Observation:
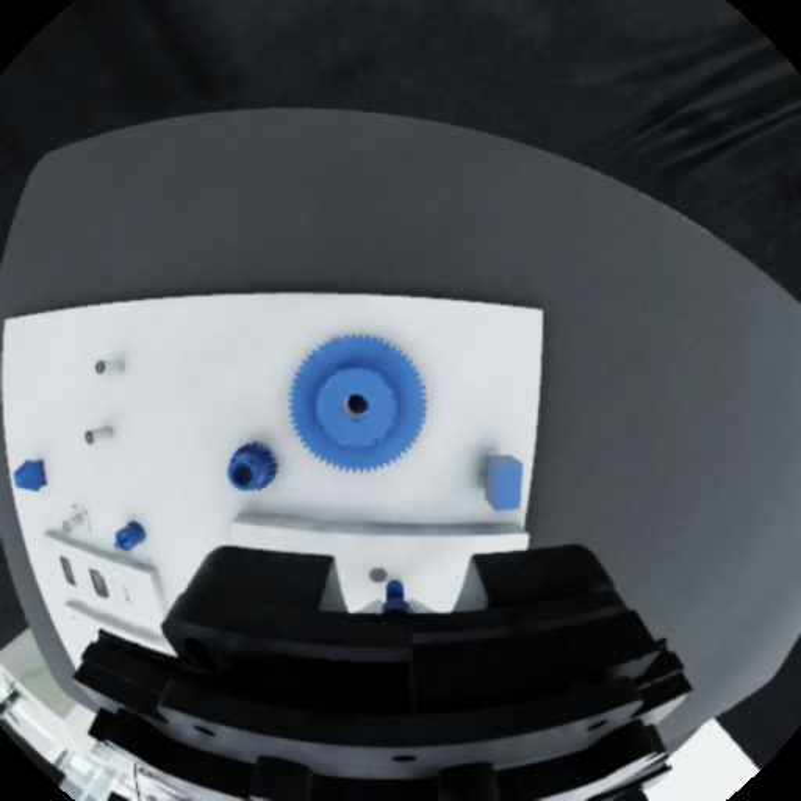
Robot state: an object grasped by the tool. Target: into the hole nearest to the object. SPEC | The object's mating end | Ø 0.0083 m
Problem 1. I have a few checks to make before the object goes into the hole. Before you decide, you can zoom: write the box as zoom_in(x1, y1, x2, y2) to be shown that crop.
zoom_in(330, 500, 490, 660)
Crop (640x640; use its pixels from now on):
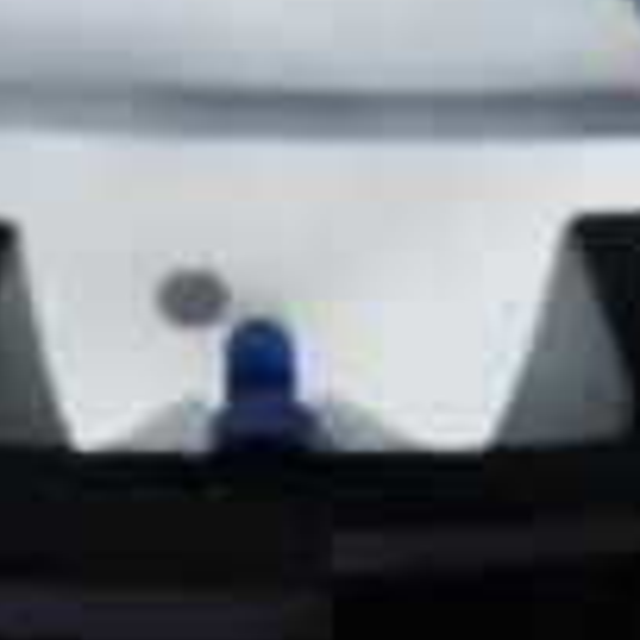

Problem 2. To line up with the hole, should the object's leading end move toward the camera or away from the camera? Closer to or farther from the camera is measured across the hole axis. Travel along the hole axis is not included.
Toward

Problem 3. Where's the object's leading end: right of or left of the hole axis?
Right
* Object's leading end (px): (260,343)
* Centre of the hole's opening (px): (192,299)
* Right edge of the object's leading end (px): (294,343)
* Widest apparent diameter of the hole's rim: 74 px
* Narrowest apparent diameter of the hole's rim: 59 px
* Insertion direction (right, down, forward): [-0.05, -0.07, 1.00]
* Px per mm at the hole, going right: 8.2
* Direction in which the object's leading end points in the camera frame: [-0.03, -0.04, 1.00]
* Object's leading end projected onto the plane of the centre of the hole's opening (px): (259,335)
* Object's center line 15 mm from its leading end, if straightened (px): (264,414)
